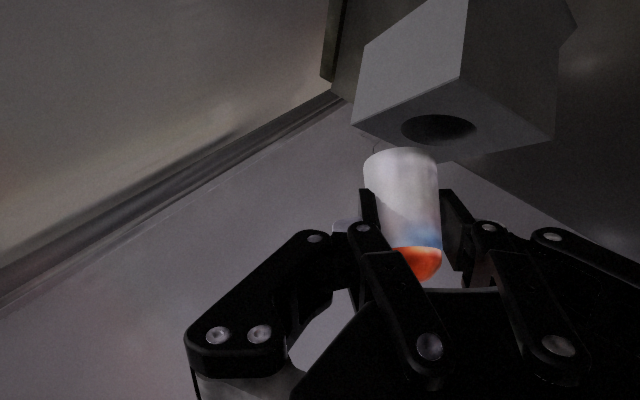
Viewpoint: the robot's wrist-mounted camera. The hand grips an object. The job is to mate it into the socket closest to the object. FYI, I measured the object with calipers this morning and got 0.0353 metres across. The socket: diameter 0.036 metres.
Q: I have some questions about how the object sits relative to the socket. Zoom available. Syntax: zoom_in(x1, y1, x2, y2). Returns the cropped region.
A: zoom_in(290, 70, 540, 320)
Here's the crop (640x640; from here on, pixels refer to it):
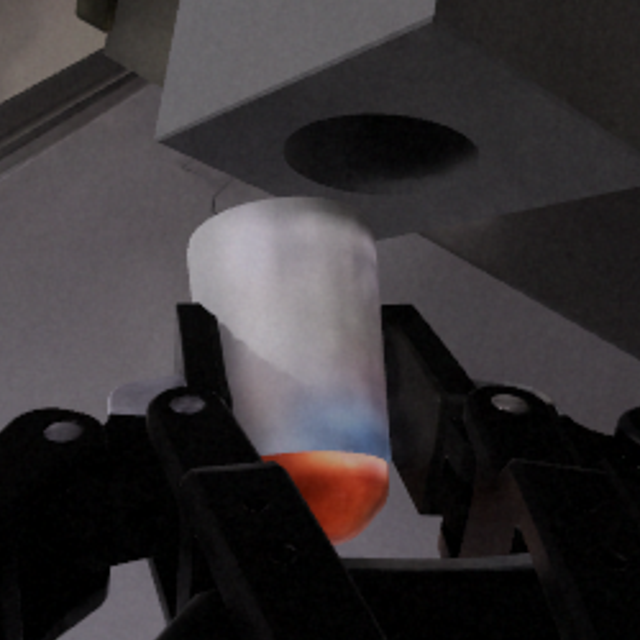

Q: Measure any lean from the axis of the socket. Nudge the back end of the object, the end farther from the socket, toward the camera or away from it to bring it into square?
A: Away from it

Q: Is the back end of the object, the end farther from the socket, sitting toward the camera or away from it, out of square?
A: Toward the camera

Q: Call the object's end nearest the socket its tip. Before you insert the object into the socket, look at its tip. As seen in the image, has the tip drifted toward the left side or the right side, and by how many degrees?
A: The left side, 13 degrees

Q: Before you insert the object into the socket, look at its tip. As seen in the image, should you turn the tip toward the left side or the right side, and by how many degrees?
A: The right side, 13 degrees

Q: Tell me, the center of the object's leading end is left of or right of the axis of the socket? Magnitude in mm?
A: Left, 16.3 mm
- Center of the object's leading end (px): [278, 239]
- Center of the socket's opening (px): [378, 158]
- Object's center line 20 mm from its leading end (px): [287, 336]
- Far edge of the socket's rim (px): [368, 194]
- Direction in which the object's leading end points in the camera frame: [0.00, -0.93, 0.36]
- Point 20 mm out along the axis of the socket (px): [365, 256]
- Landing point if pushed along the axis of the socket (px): [291, 153]
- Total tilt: 14°
